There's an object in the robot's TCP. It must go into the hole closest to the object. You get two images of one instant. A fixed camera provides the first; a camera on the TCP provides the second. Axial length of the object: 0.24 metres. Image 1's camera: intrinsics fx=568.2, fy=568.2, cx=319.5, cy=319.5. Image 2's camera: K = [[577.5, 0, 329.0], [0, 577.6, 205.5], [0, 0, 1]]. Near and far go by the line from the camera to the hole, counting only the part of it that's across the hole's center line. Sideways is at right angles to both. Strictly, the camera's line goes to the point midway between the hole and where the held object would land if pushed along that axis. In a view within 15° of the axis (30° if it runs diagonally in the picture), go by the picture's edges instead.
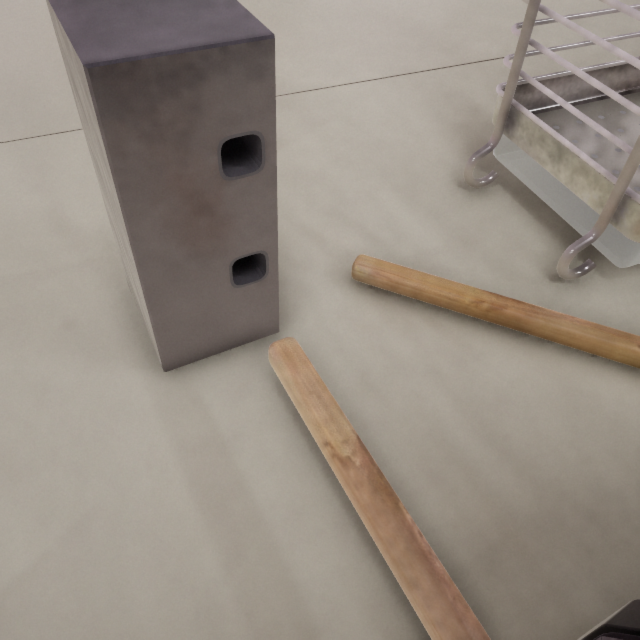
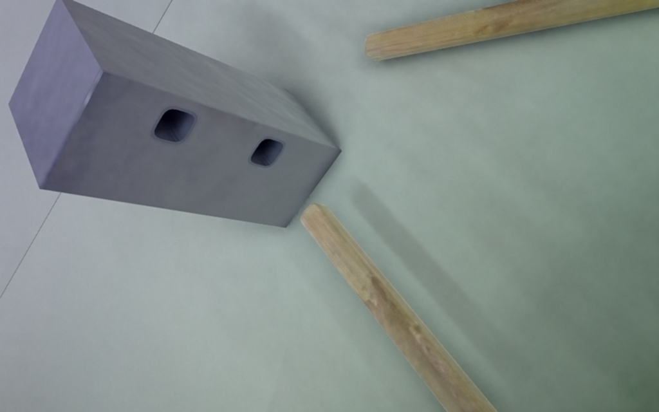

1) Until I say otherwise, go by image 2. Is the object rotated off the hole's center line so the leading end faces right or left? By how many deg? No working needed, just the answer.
left, 1°
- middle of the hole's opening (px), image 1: (249,269)
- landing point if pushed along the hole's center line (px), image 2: (273,161)
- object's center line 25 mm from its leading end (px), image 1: (331,429)
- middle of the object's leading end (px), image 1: (280,346)
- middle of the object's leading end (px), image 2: (311,210)
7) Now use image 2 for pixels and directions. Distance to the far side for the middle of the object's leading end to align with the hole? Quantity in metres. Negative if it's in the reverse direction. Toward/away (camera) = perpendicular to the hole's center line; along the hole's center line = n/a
-0.0048
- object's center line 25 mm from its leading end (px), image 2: (360,272)
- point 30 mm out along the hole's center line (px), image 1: (301,351)
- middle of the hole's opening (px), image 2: (267,152)
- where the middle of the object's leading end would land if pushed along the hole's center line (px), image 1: (242,283)
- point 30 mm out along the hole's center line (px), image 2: (317,218)
